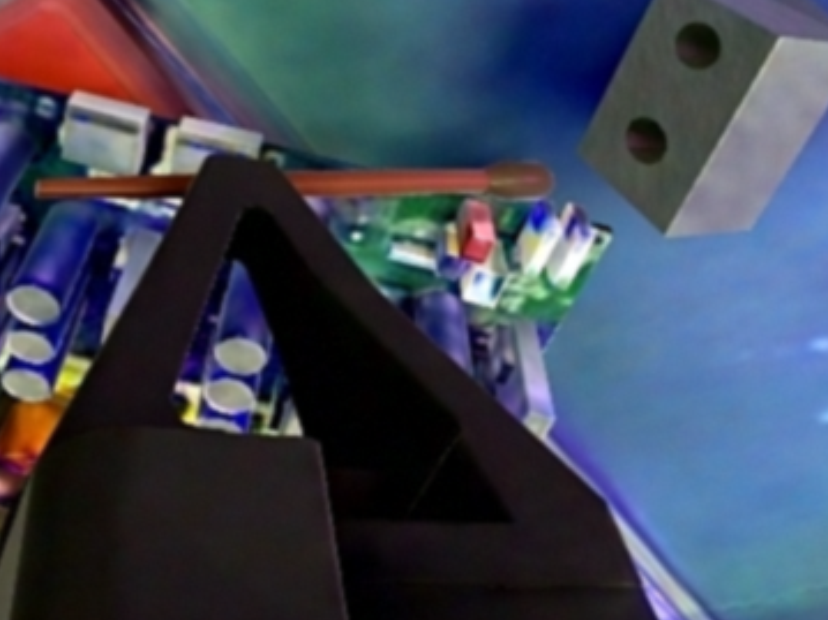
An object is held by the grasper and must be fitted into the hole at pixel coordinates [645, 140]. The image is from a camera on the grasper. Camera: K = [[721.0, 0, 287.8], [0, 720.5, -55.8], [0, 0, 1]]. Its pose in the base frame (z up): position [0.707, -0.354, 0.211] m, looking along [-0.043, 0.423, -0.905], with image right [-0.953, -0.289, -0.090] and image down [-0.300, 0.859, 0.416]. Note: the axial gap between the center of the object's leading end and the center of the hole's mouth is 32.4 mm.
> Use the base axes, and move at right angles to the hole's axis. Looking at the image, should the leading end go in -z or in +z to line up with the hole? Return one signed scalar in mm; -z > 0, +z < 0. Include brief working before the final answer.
Move down in the image ≈ -9.2 mm, along [-0.29, 0.70, 0.66]
Move away from the camera ≈ -4.3 mm, along [0.33, 0.72, -0.62]
z: -9.2 × 0.66 + -4.3 × -0.62 = -3.4 mm
Answer: 3.4
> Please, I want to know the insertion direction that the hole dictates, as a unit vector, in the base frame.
[-0.90, 0.04, -0.43]
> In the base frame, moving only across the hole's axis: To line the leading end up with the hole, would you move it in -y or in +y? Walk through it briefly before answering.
Move down in the image ≈ -9.2 mm, along [-0.29, 0.70, 0.66]
Move away from the camera ≈ -4.3 mm, along [0.33, 0.72, -0.62]
y: -9.2 × 0.7 + -4.3 × 0.72 = -9.5 mm
Answer: -y
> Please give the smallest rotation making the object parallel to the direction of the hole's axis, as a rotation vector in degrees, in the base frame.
[0, 0, 0]
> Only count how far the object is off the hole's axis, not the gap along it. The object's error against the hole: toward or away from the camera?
Away
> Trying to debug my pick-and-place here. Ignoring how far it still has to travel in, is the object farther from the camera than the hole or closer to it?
Farther
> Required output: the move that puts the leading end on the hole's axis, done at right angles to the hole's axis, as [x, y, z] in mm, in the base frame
[1.2, -9.5, -3.4]
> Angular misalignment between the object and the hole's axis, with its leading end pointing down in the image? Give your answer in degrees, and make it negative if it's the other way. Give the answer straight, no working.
0
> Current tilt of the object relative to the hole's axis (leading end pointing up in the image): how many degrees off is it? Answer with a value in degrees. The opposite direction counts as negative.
0
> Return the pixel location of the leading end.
(546, 180)
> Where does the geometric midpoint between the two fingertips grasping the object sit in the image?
(236, 170)
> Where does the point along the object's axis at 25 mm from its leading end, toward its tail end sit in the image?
(465, 181)
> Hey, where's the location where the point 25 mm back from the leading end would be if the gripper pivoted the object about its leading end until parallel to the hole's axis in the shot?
(465, 182)
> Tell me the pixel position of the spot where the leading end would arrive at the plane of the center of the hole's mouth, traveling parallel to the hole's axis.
(636, 177)
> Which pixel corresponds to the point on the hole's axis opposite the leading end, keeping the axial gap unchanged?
(555, 140)
